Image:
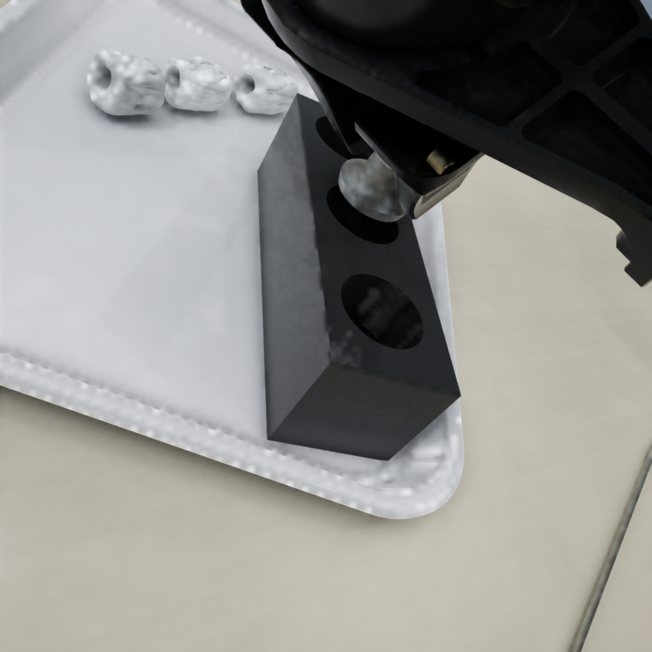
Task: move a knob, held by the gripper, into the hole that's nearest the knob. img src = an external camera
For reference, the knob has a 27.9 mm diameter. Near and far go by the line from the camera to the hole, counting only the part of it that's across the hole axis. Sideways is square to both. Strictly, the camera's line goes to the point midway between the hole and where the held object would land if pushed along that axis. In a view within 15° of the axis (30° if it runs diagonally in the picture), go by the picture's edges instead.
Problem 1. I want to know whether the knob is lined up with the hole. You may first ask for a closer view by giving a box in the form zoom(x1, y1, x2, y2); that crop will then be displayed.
zoom(290, 120, 420, 250)
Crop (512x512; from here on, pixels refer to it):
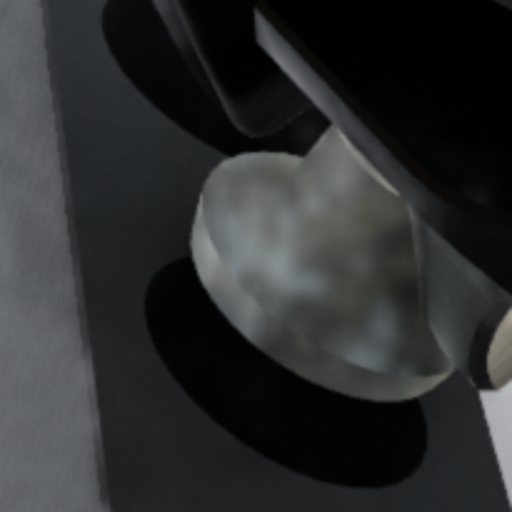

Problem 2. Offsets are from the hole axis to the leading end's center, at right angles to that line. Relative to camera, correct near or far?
Near

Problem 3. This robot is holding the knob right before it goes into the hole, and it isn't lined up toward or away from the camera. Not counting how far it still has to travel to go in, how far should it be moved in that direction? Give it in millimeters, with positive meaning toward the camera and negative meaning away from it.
+7.7 mm

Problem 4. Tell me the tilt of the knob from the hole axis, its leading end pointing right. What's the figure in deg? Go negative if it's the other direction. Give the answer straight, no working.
+1

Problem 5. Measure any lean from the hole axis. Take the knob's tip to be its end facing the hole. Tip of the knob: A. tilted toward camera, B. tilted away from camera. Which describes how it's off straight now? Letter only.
B

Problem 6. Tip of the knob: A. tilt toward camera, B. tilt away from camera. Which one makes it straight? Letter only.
A

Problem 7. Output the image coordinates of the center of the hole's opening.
(288, 368)

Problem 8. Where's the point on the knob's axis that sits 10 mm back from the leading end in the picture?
(377, 209)

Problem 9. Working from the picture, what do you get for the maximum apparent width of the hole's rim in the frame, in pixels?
326

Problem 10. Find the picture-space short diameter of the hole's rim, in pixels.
164

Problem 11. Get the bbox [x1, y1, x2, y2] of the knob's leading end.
[188, 191, 450, 404]

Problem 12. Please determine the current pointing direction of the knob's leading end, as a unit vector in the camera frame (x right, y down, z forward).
[-0.43, 0.59, 0.69]

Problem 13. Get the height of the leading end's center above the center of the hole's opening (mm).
3.6

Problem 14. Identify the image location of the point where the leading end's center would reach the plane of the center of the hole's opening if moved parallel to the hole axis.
(301, 324)
